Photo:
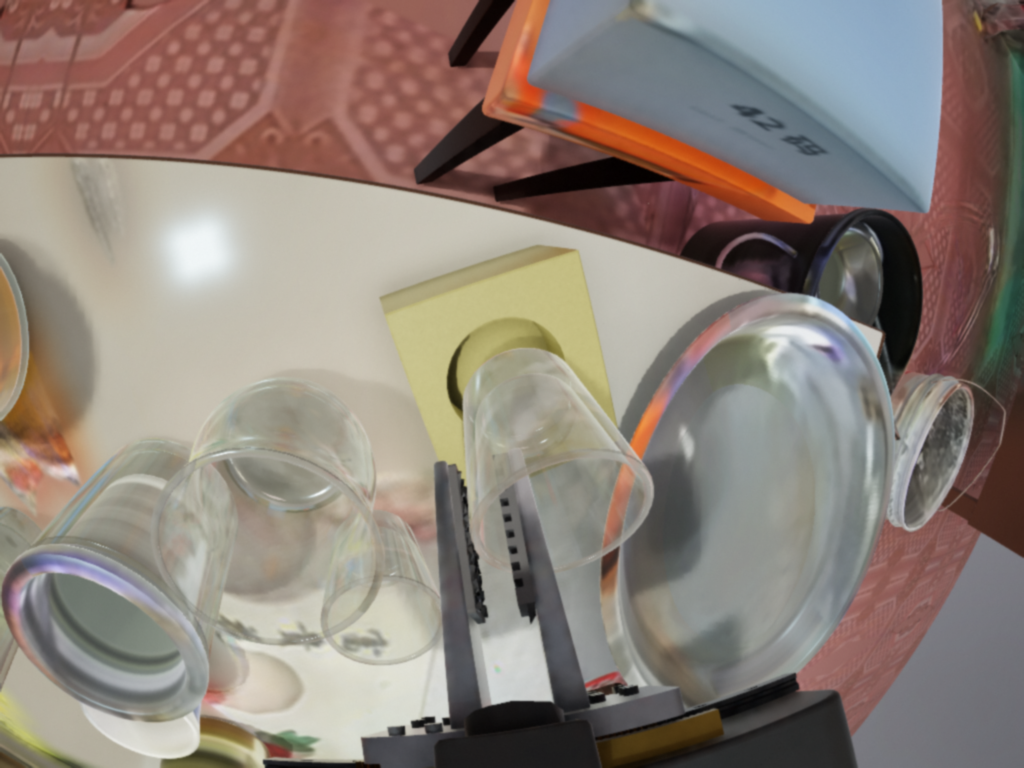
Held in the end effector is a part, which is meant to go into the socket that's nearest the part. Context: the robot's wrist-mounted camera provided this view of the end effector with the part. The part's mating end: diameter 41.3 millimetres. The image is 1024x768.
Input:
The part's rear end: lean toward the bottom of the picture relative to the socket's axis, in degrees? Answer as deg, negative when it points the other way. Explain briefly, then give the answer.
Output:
Leading end at (519, 394)
50 mm back along its center line: (561, 509)
If it were straight, that would be at (581, 459)
The difference has a component of 52.8 px toward the bottom of the picture
At about 3.45 px/mm, that's 52.8 / 3.45 = 15.3 mm
Its rear end leans asin(15.3 / 50) = 18° that way, so its leading end points toward the top of the picture
Answer: 18

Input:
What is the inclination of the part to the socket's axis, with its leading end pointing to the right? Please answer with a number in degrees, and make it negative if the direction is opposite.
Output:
4

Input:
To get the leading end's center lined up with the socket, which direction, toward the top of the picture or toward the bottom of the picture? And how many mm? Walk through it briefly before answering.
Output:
Leading end at (519, 394), socket at (508, 378)
Gap along the axis ≈ 7.0 mm
Pushed straight in, it lands at (512, 388)
Its miss has a component of 9.6 px toward the bottom of the picture
Scale that way ≈ 2.79 px/mm
Offset = 9.6 / 2.79 = 3.4 mm
Answer: Up, 3.4 mm

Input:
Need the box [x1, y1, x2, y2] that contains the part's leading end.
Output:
[462, 345, 573, 437]

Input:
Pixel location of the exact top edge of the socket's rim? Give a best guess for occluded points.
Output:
(508, 317)

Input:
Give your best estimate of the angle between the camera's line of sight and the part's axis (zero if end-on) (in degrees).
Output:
39°

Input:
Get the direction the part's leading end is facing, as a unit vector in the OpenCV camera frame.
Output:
[-0.21, -0.58, 0.79]
